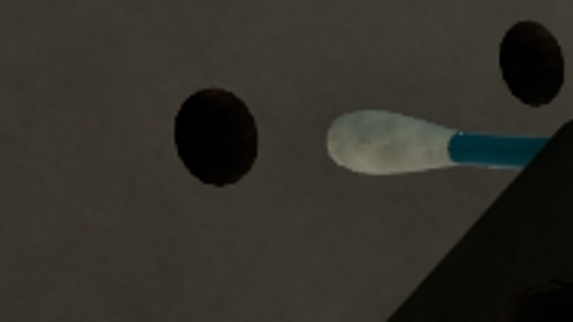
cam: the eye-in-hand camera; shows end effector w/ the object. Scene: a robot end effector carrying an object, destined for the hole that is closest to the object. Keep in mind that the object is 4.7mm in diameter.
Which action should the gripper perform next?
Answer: Tilt the object's rear end 10.2° up in the image, pivoting on its leading end. Shift the object 2.5 mm up in the image and 7.0 mm farther from the camera. Then push it straight in.
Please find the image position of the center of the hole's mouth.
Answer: (217, 136)
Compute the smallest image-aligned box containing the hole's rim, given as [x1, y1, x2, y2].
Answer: [174, 88, 258, 185]
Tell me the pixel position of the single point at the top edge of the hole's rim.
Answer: (205, 87)
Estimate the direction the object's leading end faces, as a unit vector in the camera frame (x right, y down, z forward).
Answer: [-0.58, -0.04, 0.81]
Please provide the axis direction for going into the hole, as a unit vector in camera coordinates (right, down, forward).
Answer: [-0.56, 0.14, 0.81]
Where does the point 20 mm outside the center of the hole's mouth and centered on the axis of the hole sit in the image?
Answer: (346, 104)
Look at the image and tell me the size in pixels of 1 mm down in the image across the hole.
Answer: 10.9
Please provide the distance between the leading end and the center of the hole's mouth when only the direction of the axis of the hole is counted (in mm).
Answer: 26.8 mm
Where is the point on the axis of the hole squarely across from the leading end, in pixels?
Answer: (397, 92)
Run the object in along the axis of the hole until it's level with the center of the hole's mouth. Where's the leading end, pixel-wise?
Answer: (159, 179)
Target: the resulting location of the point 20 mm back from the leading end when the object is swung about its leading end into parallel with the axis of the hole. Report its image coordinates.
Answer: (507, 100)
